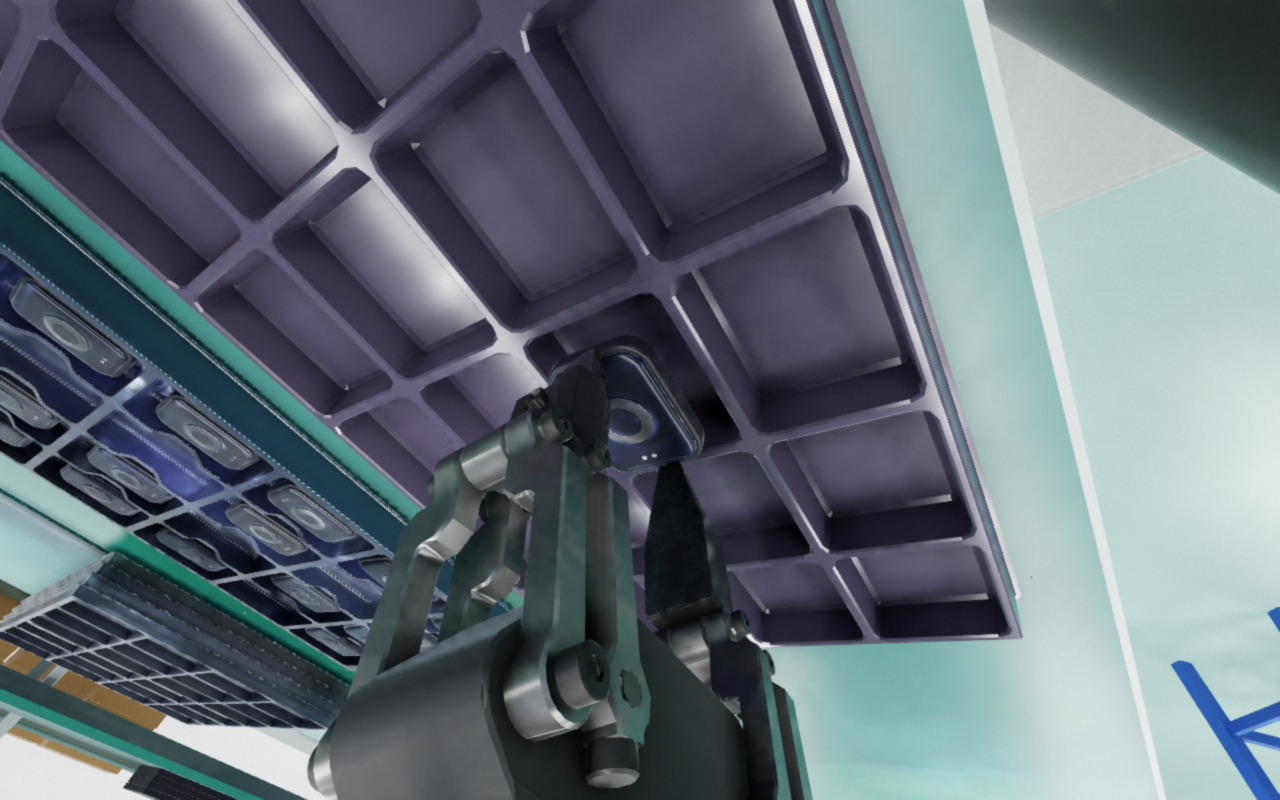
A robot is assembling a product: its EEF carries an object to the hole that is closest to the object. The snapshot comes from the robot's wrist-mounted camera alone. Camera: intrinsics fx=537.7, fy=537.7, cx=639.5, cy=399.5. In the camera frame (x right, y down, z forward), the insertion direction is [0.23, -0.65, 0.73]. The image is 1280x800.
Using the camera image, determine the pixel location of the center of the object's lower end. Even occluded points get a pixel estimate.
(630, 401)
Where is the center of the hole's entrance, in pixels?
(633, 393)
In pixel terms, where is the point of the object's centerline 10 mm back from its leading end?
(623, 421)
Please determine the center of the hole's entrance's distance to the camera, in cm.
19.1 cm
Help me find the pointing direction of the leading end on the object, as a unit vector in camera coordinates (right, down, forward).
[0.20, -0.64, 0.74]
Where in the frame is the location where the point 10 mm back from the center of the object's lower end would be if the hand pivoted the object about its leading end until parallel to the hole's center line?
(623, 421)
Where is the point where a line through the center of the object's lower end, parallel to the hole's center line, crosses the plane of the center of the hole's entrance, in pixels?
(635, 388)
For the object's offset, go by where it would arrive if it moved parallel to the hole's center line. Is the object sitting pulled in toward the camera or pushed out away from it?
Pulled in toward the camera, 2.6 mm.
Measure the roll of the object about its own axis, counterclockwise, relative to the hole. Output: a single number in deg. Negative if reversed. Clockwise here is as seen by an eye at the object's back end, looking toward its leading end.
-1
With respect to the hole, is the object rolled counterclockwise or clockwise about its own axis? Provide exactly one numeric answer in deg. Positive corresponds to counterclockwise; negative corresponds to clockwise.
-1
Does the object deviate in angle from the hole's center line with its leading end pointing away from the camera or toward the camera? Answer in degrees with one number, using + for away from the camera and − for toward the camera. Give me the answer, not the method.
+1
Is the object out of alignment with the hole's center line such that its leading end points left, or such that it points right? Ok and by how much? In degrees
left, 1°
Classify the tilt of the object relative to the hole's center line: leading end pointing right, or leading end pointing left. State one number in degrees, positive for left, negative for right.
+1
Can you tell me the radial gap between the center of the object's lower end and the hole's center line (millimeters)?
2.6 mm
